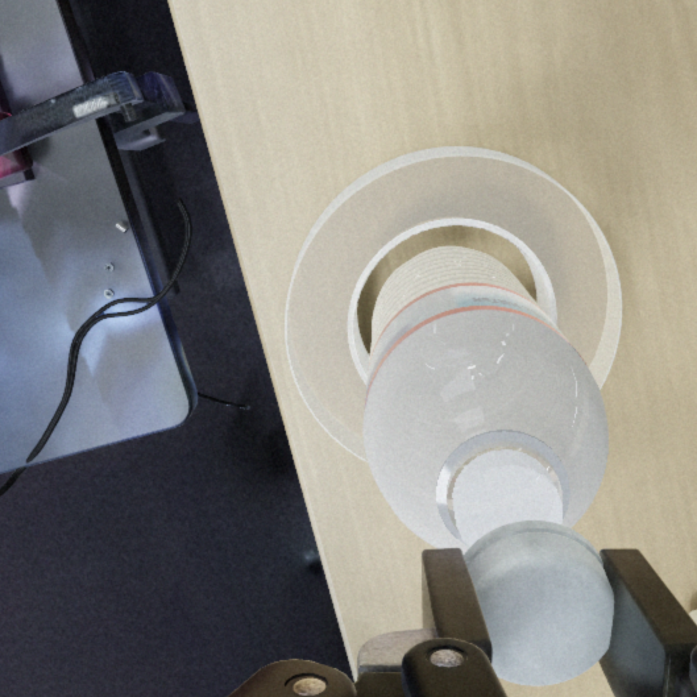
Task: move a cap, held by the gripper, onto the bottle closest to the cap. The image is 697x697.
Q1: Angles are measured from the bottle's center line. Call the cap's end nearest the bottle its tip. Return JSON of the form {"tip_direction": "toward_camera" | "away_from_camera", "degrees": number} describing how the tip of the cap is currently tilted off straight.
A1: {"tip_direction": "toward_camera", "degrees": 5}

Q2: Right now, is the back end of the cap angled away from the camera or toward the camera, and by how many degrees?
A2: Away from the camera, 5 degrees

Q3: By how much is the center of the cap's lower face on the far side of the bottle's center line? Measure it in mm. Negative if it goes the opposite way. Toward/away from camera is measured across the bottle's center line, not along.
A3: +3.8
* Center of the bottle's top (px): (509, 515)
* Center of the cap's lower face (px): (529, 586)
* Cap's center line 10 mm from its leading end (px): (539, 620)
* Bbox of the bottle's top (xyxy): [455, 465, 562, 563]
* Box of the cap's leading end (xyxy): [453, 519, 606, 649]
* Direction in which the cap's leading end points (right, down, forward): [0.02, -0.33, 0.94]
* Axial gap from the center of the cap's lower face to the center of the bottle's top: 22.6 mm
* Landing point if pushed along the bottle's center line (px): (512, 532)
